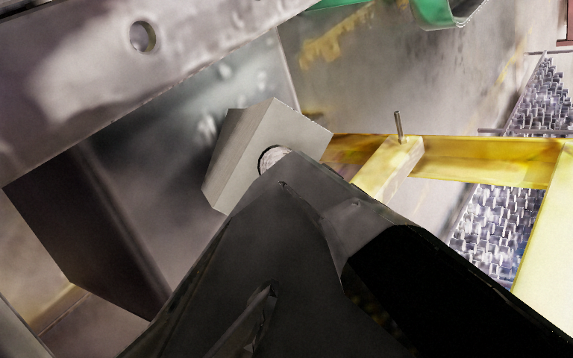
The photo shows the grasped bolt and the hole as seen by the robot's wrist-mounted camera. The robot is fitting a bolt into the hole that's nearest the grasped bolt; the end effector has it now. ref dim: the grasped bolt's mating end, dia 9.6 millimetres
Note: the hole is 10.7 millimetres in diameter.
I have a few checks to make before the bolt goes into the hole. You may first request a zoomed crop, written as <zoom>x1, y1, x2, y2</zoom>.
<zoom>220, 120, 320, 220</zoom>
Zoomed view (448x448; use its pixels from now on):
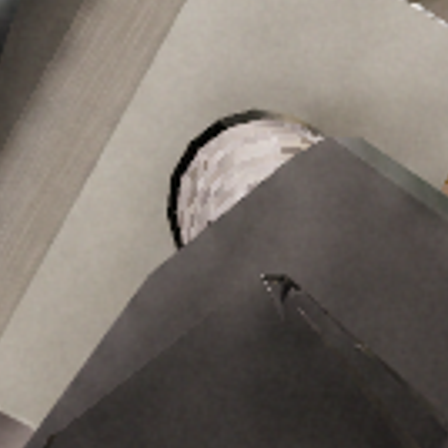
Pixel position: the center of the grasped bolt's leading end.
[264, 202]
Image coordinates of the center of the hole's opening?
[261, 205]
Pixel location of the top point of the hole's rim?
[261, 108]
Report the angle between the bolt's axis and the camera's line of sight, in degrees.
16.1°
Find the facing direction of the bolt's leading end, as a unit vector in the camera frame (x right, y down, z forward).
[-0.12, -0.29, 0.95]
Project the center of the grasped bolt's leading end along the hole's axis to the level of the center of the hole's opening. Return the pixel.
[254, 200]
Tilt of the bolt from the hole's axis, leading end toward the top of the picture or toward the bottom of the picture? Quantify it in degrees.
Up, 11.6°
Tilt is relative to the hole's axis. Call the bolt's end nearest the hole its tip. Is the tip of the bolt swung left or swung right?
It's swung right.
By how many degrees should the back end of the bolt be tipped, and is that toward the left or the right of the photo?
7.7°, toward the right.
